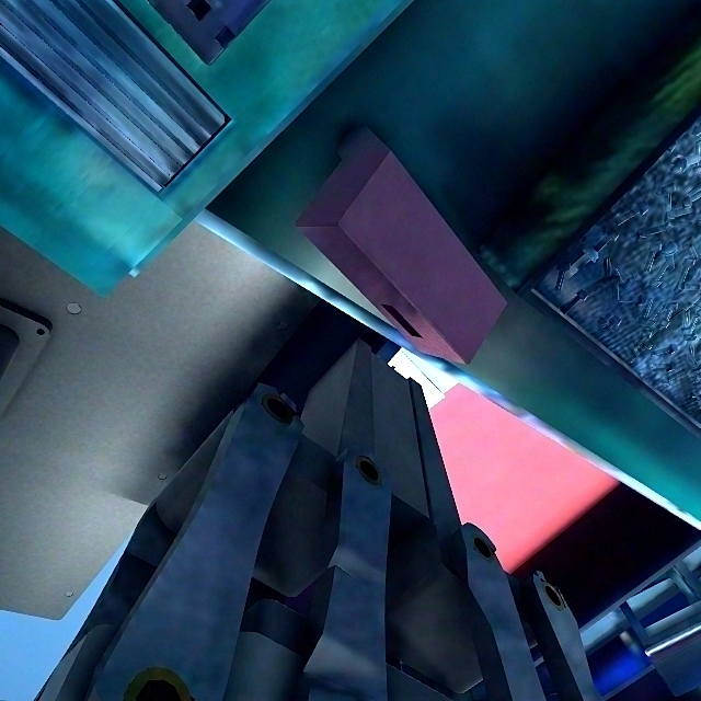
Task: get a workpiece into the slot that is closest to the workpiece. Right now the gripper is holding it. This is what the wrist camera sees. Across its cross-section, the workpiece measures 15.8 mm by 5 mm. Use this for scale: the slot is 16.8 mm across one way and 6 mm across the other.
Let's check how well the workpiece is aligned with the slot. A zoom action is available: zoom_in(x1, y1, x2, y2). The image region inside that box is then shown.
zoom_in(350, 280, 470, 400)
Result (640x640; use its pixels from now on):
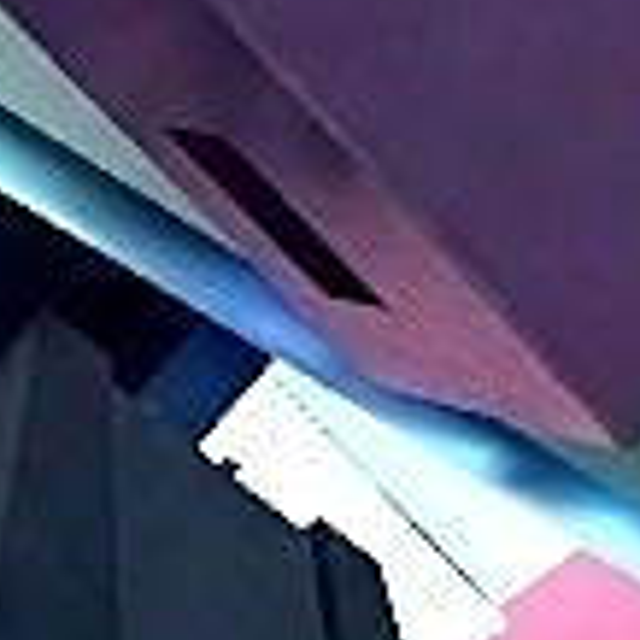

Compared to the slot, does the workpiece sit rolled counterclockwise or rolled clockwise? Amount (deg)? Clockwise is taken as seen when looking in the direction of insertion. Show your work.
Across its leading end, its midline runs from (71, 344) to (239, 466)
Matched to the slot, that would run from (90, 349) to (218, 459)
So it's rolled about 27° counterclockwise
Answer: counterclockwise, 27 degrees

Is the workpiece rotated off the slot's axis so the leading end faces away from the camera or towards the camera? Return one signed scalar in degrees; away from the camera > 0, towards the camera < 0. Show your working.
Leading end at (155, 405)
10 mm back along its center line: (56, 551)
If it were straight, that would be at (59, 550)
The difference has a component of 2.2 px away from the camera
At about 2.97 px/mm, that's 2.2 / 2.97 = 0.7 mm
Its back end leans asin(0.7 / 10) = 4° that way, so its leading end points towards the camera
Answer: -4

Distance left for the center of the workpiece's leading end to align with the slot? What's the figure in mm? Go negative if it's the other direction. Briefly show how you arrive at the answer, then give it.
Leading end at (155, 405), slot at (276, 219)
Gap along the axis ≈ 13.0 mm
Pushed straight in, it lands at (278, 221)
Its miss has a component of 2.9 px right
Scale that way ≈ 17.45 px/mm
Offset = 2.9 / 17.45 = 0.2 mm
Answer: +0.2

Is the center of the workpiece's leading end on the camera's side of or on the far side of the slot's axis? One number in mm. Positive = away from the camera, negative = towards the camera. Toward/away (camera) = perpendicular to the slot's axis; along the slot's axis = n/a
+0.2
